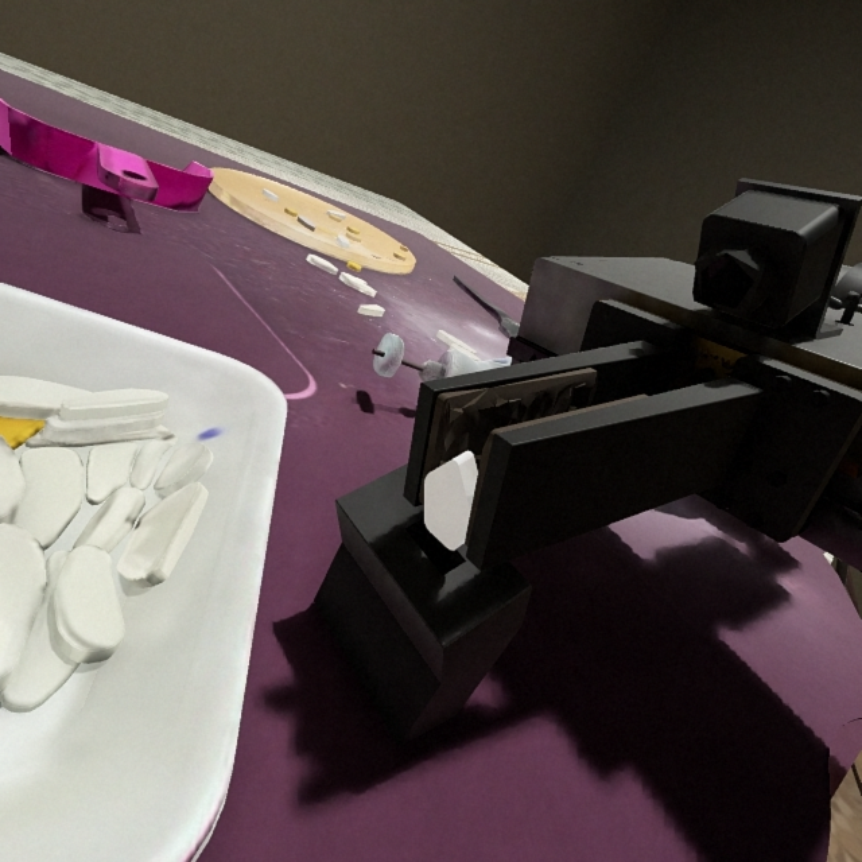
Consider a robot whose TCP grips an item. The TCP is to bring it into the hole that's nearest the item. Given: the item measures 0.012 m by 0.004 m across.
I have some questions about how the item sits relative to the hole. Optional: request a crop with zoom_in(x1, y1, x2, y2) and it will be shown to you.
zoom_in(300, 410, 530, 640)
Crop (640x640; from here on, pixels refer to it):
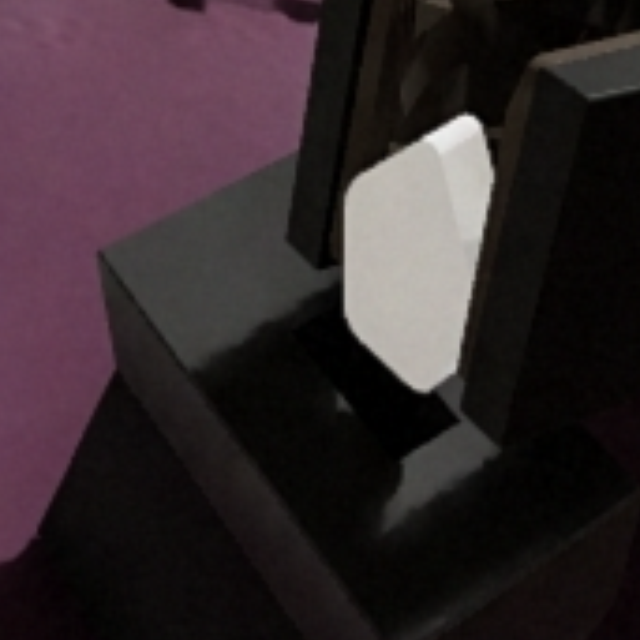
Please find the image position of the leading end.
[404, 350]
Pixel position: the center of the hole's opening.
[373, 375]
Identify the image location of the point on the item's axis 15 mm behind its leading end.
[434, 199]
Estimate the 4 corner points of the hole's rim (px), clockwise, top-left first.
[290, 331], [353, 295], [462, 421], [396, 462]
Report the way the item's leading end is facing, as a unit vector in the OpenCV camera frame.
[-0.12, 0.78, 0.61]
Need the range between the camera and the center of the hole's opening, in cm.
11.9 cm
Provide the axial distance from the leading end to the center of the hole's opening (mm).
7 mm
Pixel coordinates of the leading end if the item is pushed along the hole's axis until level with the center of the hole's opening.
[401, 403]
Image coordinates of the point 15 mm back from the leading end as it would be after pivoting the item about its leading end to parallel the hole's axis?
[411, 216]
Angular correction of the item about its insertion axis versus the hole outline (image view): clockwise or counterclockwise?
clockwise
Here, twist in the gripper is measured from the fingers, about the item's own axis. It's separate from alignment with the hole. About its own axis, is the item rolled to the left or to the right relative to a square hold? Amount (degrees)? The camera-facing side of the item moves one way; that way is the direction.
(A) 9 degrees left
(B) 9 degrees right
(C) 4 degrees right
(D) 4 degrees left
B
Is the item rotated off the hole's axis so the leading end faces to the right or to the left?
Left
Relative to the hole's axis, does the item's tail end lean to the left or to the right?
Right
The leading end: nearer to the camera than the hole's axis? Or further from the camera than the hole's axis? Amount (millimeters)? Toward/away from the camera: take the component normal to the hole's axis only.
Nearer, 2 mm
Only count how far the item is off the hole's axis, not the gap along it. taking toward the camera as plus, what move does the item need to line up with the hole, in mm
-2 mm
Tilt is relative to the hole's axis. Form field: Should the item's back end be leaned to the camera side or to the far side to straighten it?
The back end should be leaned 7° to the camera side.
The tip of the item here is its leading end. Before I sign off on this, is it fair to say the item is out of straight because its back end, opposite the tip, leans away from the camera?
Yes
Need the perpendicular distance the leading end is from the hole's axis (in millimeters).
3 mm
